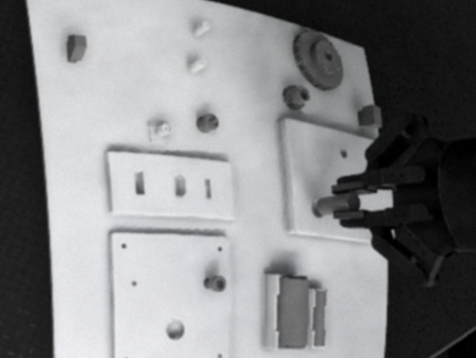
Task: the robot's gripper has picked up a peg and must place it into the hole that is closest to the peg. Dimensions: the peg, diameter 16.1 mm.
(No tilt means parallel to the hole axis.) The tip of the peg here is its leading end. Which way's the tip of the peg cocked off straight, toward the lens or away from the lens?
Away
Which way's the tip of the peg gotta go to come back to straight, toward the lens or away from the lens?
Toward
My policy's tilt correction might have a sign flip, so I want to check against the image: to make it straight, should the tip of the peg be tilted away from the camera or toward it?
The tip should be tilted toward the camera.
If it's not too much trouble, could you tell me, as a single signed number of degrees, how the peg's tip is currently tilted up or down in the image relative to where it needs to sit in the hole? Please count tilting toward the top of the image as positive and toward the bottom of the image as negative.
-2°
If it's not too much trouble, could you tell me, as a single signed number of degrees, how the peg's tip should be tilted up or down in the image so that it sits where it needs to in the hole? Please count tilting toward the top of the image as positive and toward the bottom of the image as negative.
+2°
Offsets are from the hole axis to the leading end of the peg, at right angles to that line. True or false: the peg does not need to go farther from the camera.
False
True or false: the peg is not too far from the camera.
True
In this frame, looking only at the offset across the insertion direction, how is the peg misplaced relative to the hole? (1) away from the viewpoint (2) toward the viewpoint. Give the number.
2
